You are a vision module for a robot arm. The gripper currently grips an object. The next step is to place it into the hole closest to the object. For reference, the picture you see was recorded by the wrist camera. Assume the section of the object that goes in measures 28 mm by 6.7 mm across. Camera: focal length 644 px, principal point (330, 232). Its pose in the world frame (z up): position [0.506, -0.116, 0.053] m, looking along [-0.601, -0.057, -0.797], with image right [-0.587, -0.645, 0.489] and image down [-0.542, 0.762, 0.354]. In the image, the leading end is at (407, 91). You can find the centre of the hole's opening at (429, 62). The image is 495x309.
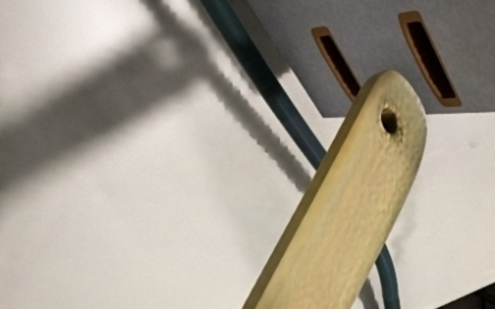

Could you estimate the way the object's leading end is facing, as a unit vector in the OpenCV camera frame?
[0.37, -0.75, 0.55]

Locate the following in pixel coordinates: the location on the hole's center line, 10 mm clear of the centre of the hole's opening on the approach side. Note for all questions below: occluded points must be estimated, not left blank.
(414, 83)

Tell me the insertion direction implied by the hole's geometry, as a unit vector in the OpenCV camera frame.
[0.50, -0.75, 0.42]

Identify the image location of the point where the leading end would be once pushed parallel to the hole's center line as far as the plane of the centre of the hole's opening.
(427, 62)

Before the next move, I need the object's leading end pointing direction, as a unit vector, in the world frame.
[-0.15, -0.84, -0.52]

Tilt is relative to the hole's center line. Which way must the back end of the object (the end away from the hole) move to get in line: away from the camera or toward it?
Away from the camera

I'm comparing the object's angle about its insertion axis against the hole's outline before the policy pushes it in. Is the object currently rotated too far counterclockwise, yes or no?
Yes.

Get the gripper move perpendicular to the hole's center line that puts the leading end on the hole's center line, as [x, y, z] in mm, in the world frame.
[-0.1, -0.2, 0.6]

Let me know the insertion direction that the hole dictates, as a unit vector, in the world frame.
[-0.14, -0.92, -0.36]

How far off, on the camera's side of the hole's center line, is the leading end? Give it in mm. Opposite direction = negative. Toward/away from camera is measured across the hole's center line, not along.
-0.5

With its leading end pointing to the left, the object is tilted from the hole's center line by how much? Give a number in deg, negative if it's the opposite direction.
6

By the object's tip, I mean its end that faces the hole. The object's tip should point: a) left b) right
b
